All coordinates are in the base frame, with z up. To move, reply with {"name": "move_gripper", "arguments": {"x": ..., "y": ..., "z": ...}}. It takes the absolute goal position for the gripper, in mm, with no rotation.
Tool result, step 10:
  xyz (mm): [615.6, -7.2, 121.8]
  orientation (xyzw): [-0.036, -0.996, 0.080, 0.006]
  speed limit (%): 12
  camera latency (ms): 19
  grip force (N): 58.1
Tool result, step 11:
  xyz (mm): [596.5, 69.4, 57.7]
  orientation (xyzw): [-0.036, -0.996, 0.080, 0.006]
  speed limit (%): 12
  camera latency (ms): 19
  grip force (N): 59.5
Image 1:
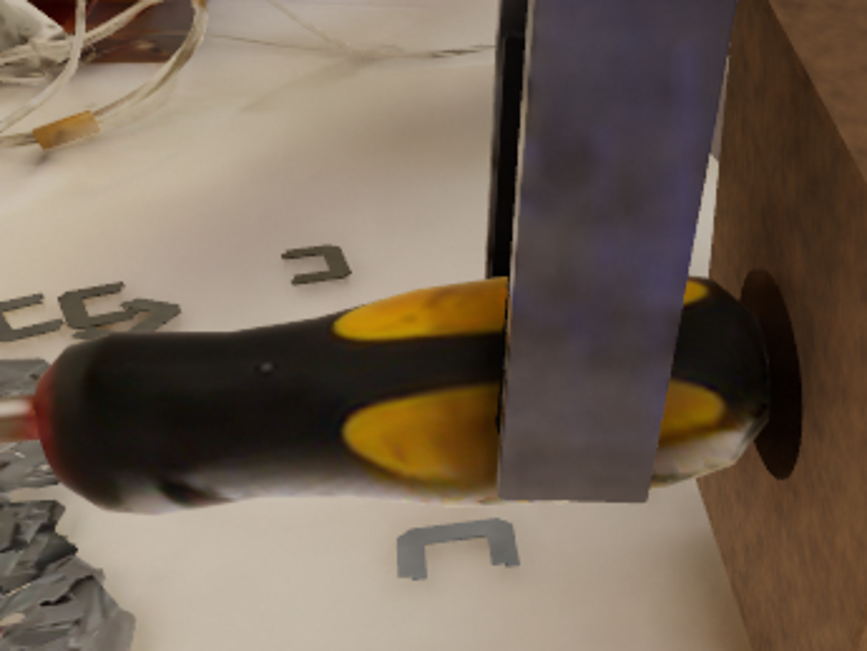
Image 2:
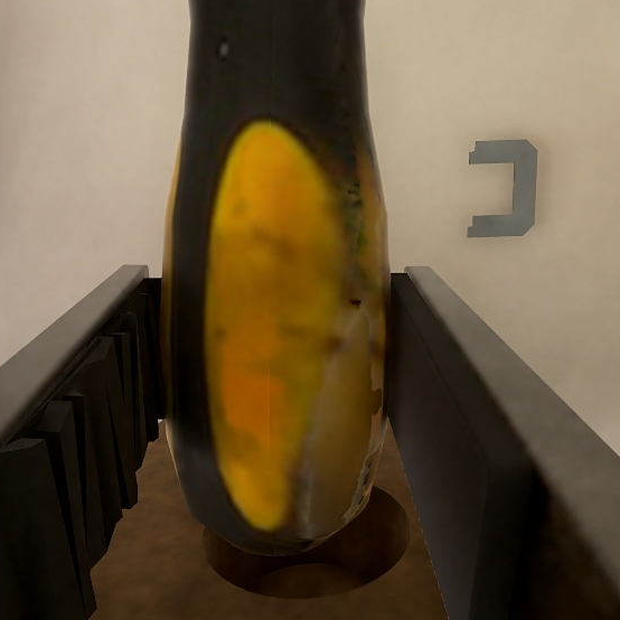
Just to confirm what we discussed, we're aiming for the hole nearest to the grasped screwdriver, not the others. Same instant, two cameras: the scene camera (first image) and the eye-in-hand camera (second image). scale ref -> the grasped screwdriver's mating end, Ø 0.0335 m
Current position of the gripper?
[596.5, 69.4, 57.7]

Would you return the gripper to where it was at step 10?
{"name": "move_gripper", "arguments": {"x": 615.6, "y": -7.2, "z": 121.8}}
